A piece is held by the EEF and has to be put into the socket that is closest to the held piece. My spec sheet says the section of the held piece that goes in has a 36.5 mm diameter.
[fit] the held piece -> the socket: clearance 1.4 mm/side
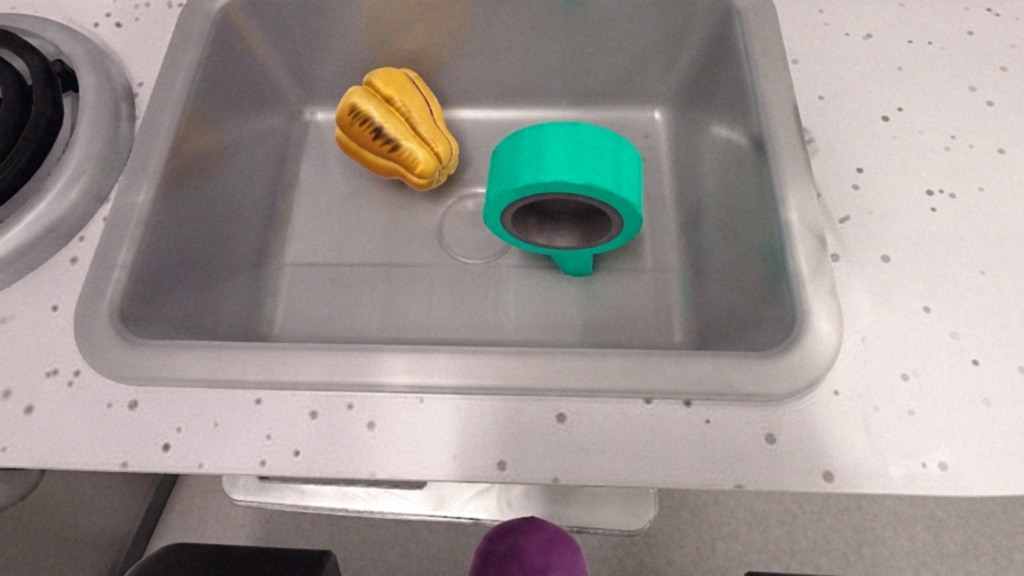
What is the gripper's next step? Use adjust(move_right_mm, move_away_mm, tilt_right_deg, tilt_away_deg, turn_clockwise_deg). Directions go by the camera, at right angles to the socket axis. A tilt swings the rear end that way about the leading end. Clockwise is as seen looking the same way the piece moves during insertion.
adjust(2.2, 0.7, -1, 0, 0)
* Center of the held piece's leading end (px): (533, 515)
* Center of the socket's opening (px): (560, 224)
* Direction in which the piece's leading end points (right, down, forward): [0.09, -0.94, 0.32]
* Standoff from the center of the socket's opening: 102 mm
